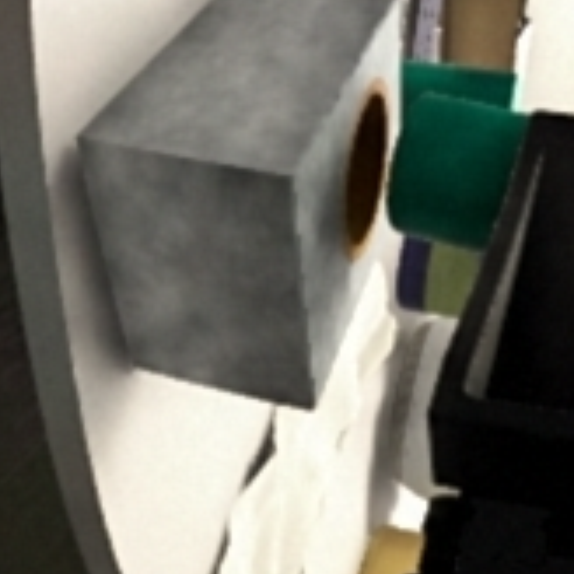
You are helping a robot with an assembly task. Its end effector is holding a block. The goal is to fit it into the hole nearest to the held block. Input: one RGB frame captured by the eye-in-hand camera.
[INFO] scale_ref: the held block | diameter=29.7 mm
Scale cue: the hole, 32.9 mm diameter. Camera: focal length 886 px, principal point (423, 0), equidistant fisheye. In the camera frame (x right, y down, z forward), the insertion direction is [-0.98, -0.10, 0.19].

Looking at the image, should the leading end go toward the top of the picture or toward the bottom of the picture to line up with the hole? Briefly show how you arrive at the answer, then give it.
Leading end at (411, 162), hole at (368, 169)
Gap along the axis ≈ 9.3 mm
Pushed straight in, it lands at (367, 155)
Its miss has a component of 13.6 px toward the top of the picture
Scale that way ≈ 4.81 px/mm
Offset = 13.6 / 4.81 = 2.8 mm
Final answer: down
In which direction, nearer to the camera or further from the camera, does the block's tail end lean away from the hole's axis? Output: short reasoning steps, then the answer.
If it were straight, the block would be seen about 80° from end-on
It's seen about 73° from end-on
Its tail end leans 80 - 73 = 7° nearer to the camera, so its leading end points further from the camera
Final answer: nearer
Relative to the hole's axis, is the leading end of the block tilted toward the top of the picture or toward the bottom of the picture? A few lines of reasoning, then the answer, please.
Leading end at (411, 162)
10 mm back along its center line: (458, 173)
If it were straight, that would be at (460, 168)
The difference has a component of 4.6 px toward the bottom of the picture
At about 4.95 px/mm, that's 4.6 / 4.95 = 0.9 mm
Its tail end leans asin(0.9 / 10) = 5° that way, so its leading end points toward the top of the picture
Final answer: up
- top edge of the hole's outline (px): (379, 91)
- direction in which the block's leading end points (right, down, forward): [-0.94, -0.17, 0.31]
